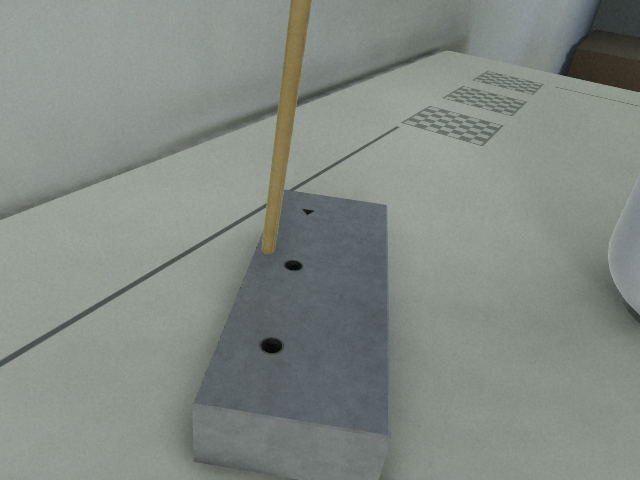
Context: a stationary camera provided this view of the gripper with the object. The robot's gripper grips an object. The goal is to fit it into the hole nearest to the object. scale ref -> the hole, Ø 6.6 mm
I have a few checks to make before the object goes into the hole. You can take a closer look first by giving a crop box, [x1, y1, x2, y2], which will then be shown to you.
[210, 180, 330, 300]
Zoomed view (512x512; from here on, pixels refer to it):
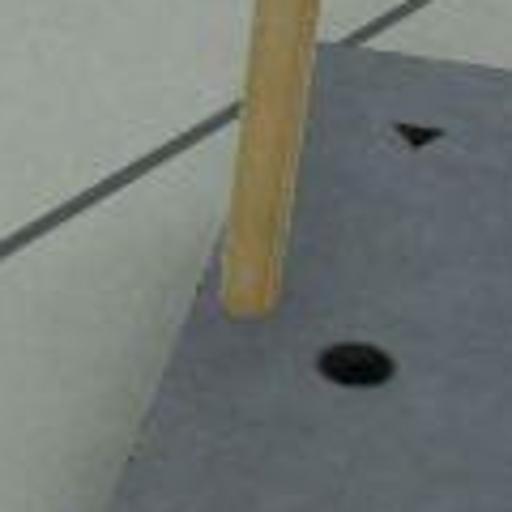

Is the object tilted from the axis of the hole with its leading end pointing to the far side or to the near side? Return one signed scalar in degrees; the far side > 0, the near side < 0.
9

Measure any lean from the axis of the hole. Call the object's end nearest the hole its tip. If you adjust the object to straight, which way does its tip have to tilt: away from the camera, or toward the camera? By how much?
Toward the camera, 9 degrees

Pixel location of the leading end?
(247, 301)

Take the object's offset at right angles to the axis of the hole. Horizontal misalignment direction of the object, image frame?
left

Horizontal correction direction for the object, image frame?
right

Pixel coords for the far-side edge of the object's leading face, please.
(250, 282)

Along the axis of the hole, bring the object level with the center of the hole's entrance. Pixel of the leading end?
(240, 398)

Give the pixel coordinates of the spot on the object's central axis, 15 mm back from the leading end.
(265, 166)

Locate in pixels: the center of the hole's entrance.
(355, 365)

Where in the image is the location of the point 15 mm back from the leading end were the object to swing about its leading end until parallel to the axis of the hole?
(258, 151)

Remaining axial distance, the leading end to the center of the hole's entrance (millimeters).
10 mm

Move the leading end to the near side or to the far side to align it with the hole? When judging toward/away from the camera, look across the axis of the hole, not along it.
far side
